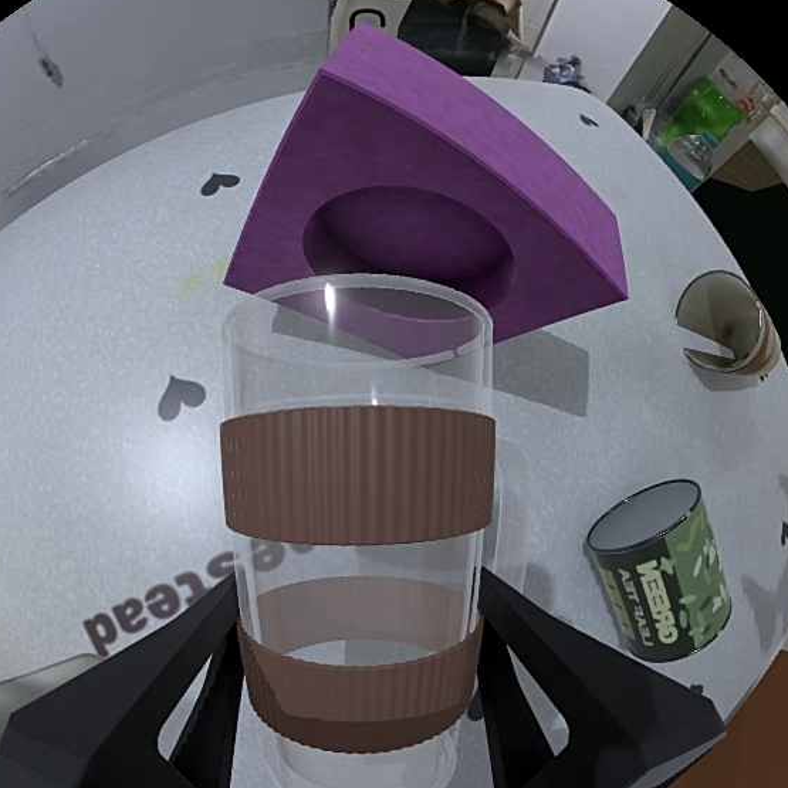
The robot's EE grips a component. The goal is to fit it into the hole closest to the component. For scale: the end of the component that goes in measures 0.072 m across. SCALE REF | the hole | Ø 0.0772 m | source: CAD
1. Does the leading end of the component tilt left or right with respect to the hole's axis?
left
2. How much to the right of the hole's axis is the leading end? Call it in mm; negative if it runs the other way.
-10.6
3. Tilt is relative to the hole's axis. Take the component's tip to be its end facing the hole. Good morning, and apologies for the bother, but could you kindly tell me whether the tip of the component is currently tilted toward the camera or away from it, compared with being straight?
Toward
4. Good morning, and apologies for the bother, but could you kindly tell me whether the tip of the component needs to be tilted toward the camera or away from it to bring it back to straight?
Away
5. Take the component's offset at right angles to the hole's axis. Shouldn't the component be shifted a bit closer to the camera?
No
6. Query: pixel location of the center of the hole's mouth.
(407, 266)
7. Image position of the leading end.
(355, 331)
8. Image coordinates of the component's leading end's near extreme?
(368, 271)
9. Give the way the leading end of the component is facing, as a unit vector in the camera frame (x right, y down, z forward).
[-0.02, -1.00, -0.05]
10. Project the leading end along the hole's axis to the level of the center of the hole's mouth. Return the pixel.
(385, 221)
